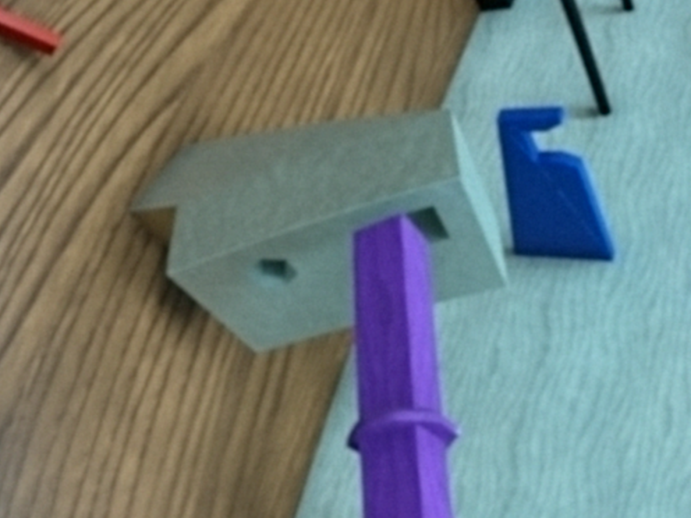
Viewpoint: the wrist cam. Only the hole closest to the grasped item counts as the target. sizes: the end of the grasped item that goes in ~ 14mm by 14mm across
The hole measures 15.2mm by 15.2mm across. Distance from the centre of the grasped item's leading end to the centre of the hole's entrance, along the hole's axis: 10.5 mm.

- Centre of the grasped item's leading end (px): [390, 236]
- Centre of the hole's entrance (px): [416, 229]
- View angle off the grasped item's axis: 51°
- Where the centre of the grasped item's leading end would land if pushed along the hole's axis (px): [388, 205]

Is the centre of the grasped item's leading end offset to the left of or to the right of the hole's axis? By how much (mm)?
Left, 6.9 mm

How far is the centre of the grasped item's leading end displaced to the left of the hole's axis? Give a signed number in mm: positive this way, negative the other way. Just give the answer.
6.9

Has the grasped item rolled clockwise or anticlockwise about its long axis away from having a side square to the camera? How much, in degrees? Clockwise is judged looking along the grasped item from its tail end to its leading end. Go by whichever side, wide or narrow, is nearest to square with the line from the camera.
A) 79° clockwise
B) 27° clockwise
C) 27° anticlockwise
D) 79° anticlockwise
C

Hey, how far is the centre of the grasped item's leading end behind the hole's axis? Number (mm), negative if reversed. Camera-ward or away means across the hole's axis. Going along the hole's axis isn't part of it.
-10.5

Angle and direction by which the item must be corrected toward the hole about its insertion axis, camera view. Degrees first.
8° clockwise

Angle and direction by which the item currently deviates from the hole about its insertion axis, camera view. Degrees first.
8° counterclockwise

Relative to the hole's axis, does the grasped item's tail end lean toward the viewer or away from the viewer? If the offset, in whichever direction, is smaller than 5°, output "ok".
ok

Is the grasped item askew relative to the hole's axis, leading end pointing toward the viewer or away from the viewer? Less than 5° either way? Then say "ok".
ok
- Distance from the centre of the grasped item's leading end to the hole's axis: 12.5 mm
